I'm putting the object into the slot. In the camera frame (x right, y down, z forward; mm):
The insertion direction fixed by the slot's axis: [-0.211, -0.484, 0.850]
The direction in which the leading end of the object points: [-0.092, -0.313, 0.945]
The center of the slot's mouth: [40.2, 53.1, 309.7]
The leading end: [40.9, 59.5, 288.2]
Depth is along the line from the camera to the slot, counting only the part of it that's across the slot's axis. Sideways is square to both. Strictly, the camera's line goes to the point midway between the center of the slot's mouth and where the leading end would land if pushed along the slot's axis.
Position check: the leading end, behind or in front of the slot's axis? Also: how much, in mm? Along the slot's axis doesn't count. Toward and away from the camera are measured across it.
in front, 6.3 mm
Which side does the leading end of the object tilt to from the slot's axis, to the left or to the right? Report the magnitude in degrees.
right, 1°
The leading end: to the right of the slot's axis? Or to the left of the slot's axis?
left
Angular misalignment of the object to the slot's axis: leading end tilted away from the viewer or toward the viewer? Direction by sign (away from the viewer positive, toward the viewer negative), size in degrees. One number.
13
